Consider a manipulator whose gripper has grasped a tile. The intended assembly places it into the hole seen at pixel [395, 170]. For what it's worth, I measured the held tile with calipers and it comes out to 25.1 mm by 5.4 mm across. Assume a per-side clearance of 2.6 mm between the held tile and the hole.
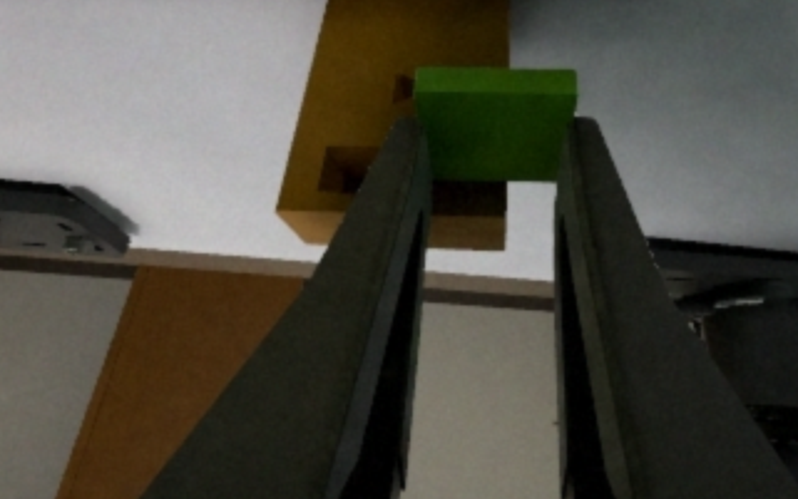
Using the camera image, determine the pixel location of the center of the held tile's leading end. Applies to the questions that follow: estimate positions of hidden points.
(493, 169)

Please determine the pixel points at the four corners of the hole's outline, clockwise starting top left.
(326, 145), (471, 148), (468, 196), (316, 192)

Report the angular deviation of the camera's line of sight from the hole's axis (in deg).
28.3°

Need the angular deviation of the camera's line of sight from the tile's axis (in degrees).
33.5°

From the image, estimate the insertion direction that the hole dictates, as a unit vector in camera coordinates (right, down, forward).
[0.05, 0.50, 0.87]

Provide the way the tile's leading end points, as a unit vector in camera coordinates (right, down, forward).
[0.03, 0.60, 0.80]

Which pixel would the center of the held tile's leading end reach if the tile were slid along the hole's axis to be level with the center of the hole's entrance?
(493, 178)

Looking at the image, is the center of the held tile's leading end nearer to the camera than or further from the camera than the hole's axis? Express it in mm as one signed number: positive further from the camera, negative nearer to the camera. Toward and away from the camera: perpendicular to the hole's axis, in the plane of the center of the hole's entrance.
-6

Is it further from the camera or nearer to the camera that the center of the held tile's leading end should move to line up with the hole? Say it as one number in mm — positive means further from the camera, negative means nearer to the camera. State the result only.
6

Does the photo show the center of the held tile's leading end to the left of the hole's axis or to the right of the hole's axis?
right

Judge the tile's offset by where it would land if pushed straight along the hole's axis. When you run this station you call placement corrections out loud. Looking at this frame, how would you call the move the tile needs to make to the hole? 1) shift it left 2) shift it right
1

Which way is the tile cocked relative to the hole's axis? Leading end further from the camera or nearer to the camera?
nearer

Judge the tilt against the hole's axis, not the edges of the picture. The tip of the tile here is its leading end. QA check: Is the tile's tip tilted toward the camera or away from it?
The tip is tilted 6.8° toward the camera.
